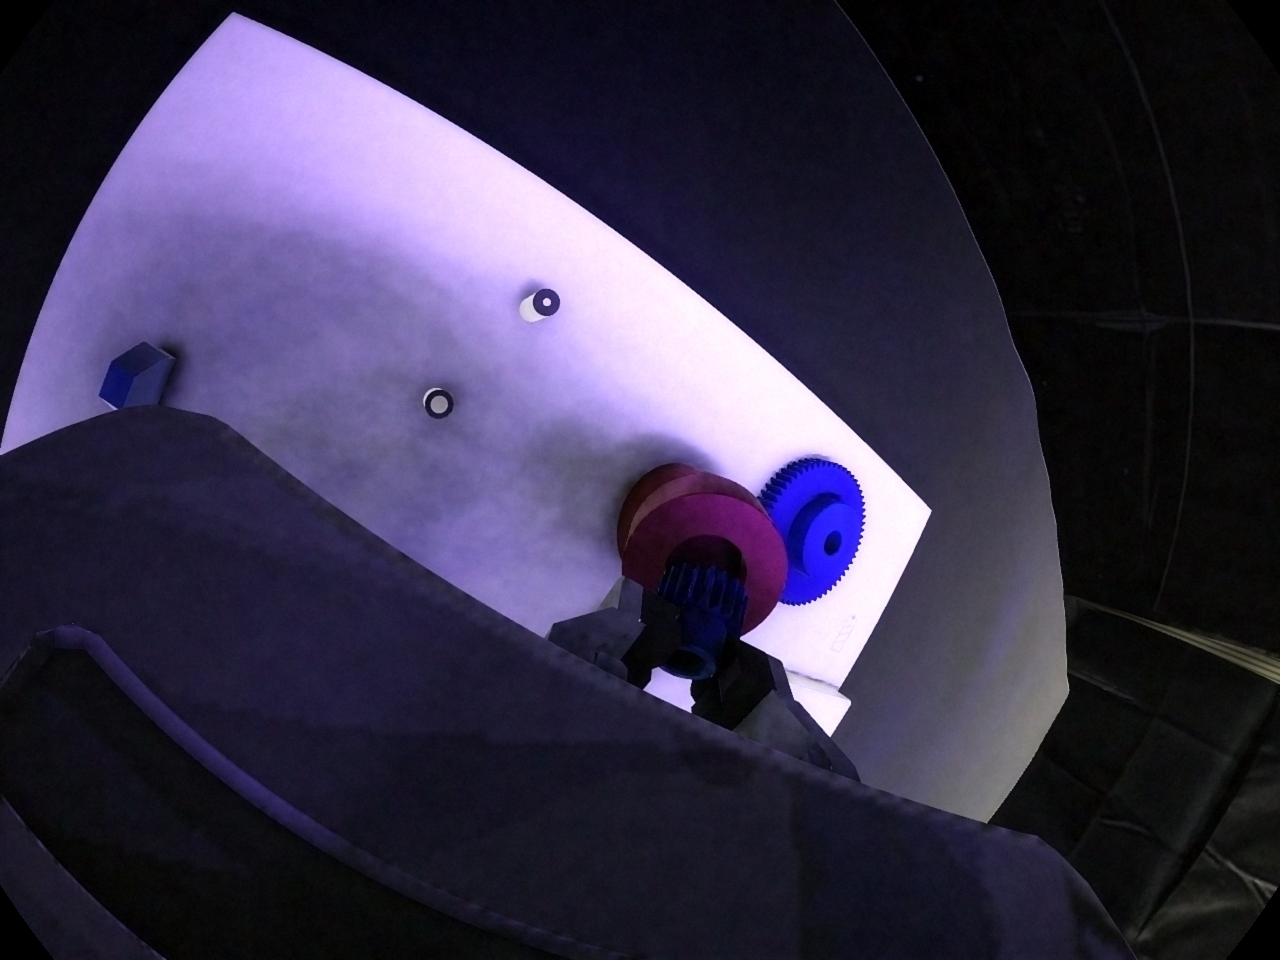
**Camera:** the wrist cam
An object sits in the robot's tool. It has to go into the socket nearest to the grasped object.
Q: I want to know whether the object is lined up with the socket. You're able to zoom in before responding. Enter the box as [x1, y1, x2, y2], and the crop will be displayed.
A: [590, 470, 820, 700]
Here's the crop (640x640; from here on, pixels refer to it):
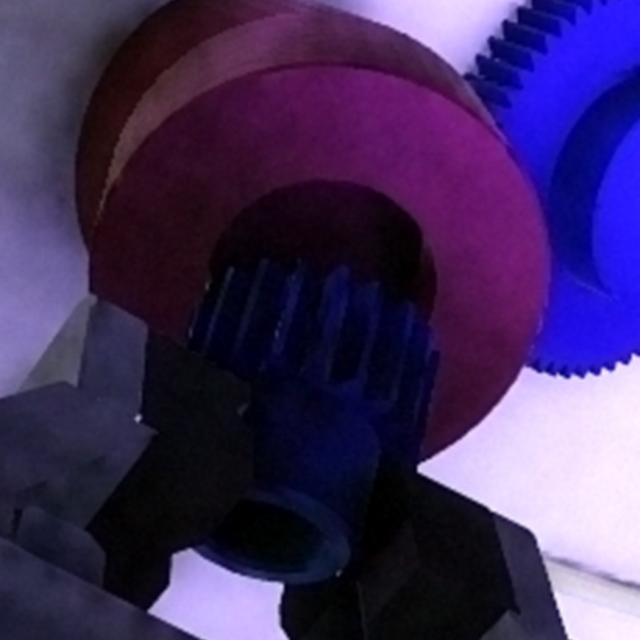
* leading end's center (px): (315, 342)
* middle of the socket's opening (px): (321, 289)
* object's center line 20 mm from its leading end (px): (261, 532)
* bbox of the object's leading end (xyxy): [194, 257, 439, 416]
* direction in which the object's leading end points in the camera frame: [0.29, -0.63, 0.72]
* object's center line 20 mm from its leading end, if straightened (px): (330, 451)
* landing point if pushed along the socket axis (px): (304, 259)
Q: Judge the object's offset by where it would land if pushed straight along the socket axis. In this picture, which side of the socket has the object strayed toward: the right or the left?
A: It has strayed toward the left.
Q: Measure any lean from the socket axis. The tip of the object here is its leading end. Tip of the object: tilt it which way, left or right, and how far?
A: 18° to the left
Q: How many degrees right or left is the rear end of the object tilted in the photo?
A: 18° left.
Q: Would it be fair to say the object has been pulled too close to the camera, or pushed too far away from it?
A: pulled
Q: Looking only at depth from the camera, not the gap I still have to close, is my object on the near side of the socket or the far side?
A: It's on the near side.
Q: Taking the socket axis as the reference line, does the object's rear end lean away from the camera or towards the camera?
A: away
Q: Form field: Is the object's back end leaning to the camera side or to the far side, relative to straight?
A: The back end leans 25° to the far side.
